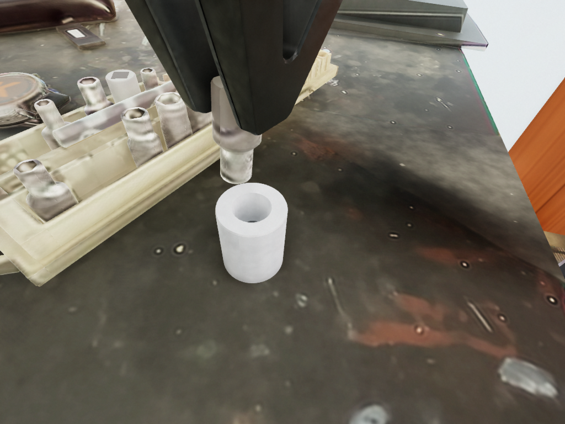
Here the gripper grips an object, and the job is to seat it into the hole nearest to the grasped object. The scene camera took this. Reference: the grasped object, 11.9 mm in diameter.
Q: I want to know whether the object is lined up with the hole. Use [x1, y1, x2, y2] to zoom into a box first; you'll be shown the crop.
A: [130, 90, 300, 260]
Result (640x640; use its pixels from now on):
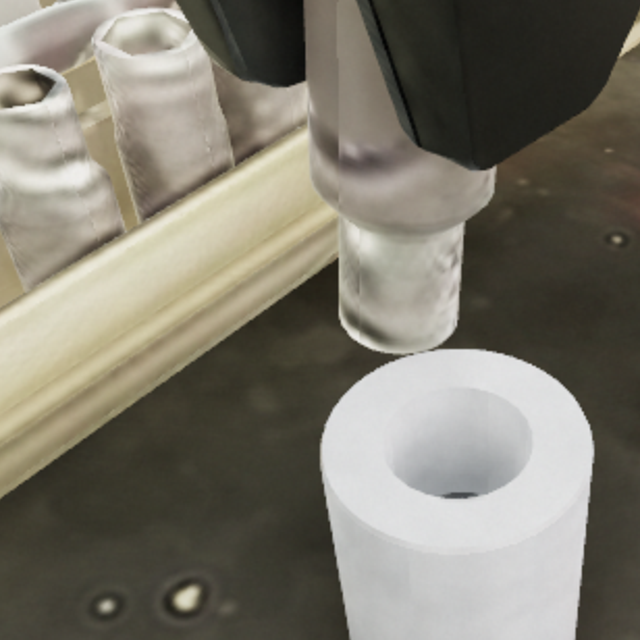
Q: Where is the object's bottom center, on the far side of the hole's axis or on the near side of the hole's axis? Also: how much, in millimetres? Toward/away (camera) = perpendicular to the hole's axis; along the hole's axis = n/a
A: 4.4 mm to the near side
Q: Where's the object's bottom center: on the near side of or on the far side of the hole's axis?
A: near side
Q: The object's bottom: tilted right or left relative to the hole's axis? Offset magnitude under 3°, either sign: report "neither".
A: left
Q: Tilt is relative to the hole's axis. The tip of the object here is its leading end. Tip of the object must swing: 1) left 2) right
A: 2
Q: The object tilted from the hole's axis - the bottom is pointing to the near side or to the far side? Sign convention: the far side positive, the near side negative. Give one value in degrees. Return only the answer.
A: -5
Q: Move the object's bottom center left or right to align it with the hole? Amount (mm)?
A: 4.1 mm right
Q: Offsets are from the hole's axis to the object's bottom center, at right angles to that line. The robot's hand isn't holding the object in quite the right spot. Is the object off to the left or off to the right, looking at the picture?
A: It's off to the left.
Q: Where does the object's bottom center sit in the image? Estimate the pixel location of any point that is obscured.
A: (398, 320)
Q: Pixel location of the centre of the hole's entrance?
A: (457, 440)
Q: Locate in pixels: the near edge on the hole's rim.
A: (462, 499)
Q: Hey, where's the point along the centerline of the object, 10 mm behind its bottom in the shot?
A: (402, 198)
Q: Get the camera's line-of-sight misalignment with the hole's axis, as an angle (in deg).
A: 42
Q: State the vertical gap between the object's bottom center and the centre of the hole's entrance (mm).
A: 18.1
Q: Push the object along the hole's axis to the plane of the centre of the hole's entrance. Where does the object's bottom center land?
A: (411, 481)
